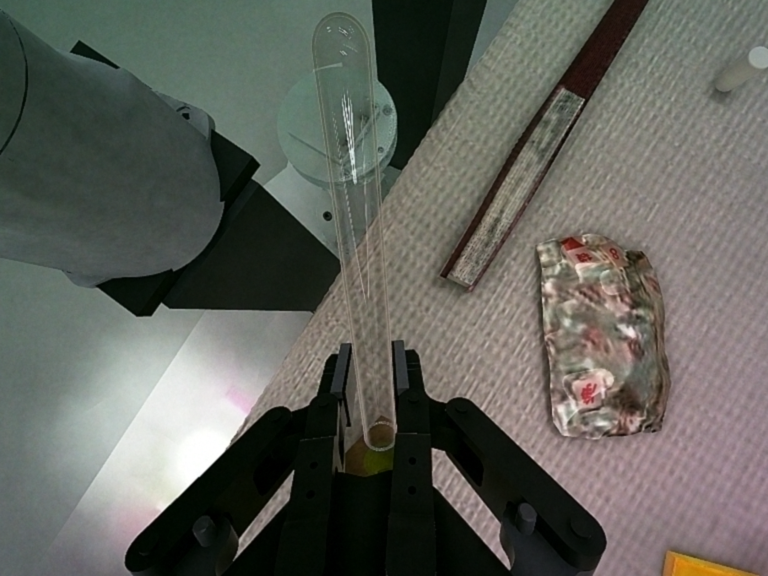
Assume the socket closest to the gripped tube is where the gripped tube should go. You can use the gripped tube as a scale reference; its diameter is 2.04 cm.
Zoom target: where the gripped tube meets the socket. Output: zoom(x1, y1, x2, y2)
zoom(280, 290, 510, 520)
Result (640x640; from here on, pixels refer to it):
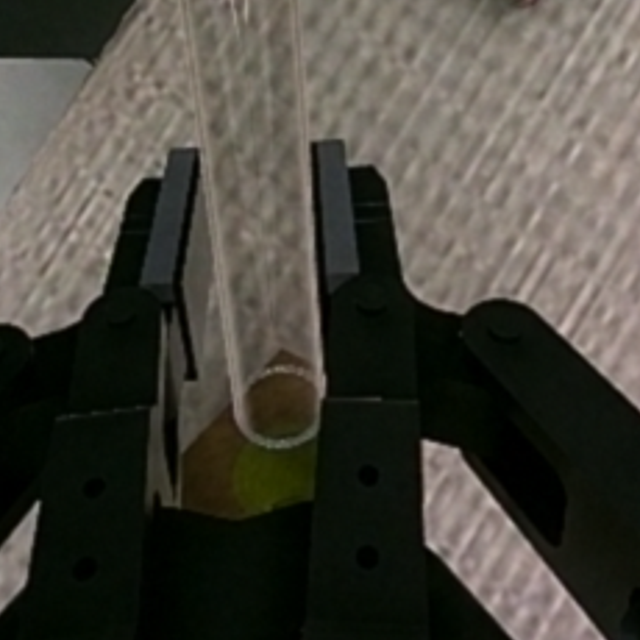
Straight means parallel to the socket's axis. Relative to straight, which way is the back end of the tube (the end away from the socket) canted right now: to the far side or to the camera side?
Camera side
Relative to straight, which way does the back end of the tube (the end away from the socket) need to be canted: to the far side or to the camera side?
Far side
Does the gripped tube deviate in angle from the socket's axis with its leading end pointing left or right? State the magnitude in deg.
0°
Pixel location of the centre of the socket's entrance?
(292, 472)
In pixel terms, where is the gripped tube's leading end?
(281, 406)
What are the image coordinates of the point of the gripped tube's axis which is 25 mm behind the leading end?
(272, 322)
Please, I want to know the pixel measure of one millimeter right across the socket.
4.5
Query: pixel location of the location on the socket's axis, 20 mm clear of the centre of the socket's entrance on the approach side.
(284, 405)
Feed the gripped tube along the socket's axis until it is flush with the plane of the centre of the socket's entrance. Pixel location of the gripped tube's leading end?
(287, 466)
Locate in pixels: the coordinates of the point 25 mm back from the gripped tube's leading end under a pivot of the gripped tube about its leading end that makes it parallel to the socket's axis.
(271, 316)
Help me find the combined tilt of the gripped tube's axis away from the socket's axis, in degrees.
4
